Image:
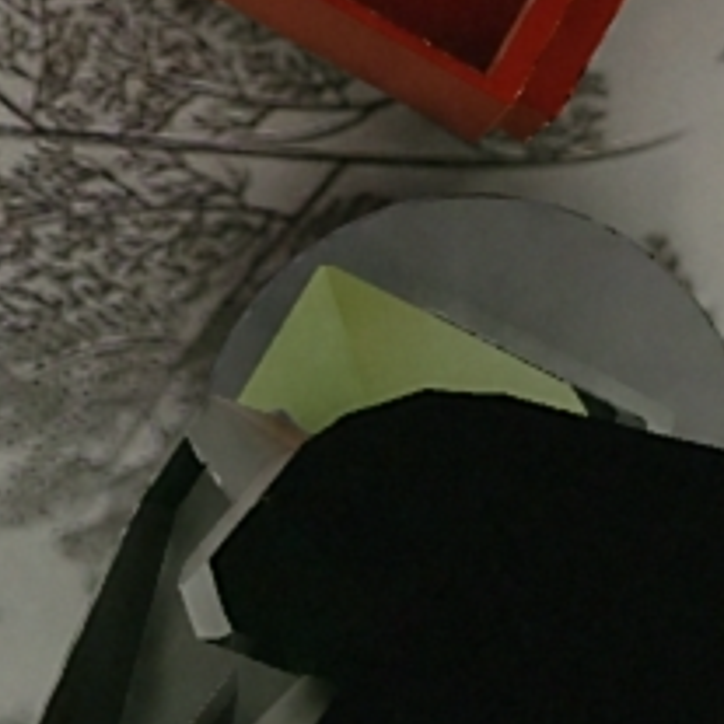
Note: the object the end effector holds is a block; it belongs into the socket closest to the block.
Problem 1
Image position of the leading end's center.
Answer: [374, 443]
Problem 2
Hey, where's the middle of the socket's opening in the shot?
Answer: [477, 478]
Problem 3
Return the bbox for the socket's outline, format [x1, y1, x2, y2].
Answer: [301, 302, 652, 652]
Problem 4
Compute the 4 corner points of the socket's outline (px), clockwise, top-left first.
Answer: [422, 302], [652, 422], [532, 652], [301, 535]
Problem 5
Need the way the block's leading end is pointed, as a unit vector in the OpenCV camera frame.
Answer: [-0.17, -0.41, 0.90]
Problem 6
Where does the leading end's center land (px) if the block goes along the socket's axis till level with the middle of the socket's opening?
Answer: [368, 419]
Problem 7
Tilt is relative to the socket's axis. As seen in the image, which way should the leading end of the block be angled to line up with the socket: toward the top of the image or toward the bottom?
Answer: bottom
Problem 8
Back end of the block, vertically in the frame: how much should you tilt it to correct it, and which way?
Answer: 23°, up
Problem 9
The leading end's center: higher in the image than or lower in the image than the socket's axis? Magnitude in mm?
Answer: 6.0 mm higher
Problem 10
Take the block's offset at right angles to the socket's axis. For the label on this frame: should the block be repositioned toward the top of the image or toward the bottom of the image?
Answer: Bottom
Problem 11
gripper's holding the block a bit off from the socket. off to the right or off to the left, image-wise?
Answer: to the left
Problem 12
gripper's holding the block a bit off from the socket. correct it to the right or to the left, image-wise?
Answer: to the right
